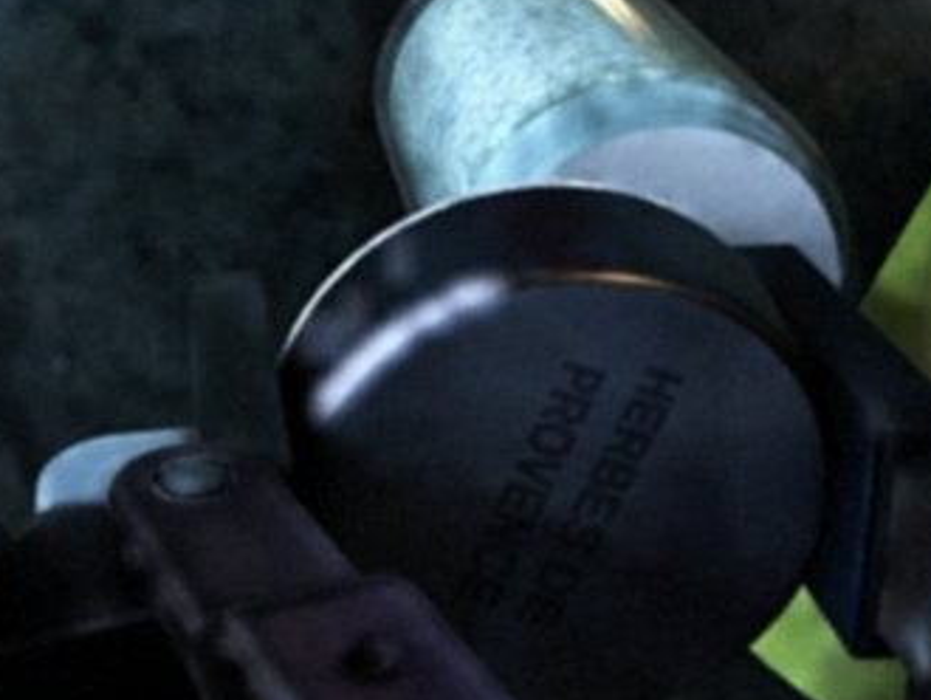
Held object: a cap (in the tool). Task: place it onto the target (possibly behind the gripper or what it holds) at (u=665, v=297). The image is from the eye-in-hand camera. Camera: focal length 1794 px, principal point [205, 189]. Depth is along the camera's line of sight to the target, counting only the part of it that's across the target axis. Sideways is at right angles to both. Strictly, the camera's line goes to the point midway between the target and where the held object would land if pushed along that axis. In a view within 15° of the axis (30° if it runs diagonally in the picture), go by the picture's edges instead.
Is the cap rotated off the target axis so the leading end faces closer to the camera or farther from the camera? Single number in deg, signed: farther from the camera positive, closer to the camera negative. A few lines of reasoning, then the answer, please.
If it were straight, the cap would be seen about 28° from end-on
It's seen about 34° from end-on
Its tail end leans 34 - 28 = 6° farther from the camera, so its leading end points closer to the camera
Answer: -6
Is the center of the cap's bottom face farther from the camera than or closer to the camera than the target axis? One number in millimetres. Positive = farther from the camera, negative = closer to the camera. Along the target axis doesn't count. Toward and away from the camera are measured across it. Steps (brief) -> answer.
Leading end at [526, 415], target at [665, 297]
Gap along the axis ≈ 31.3 mm
Pushed straight on, it lands at [470, 281]
Its miss has a component of 105.0 px closer to the camera
Scale that way ≈ 8.94 px/mm
Offset = 105.0 / 8.94 = 11.7 mm
Answer: -11.7
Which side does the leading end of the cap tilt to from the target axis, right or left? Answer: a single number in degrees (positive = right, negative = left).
+3
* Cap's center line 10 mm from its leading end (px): [549, 482]
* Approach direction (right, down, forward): [-0.02, -0.32, 0.95]
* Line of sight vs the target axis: 27°
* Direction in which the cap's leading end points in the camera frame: [-0.02, -0.43, 0.90]
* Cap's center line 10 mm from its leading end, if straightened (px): [549, 469]
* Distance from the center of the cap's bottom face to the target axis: 20.3 mm
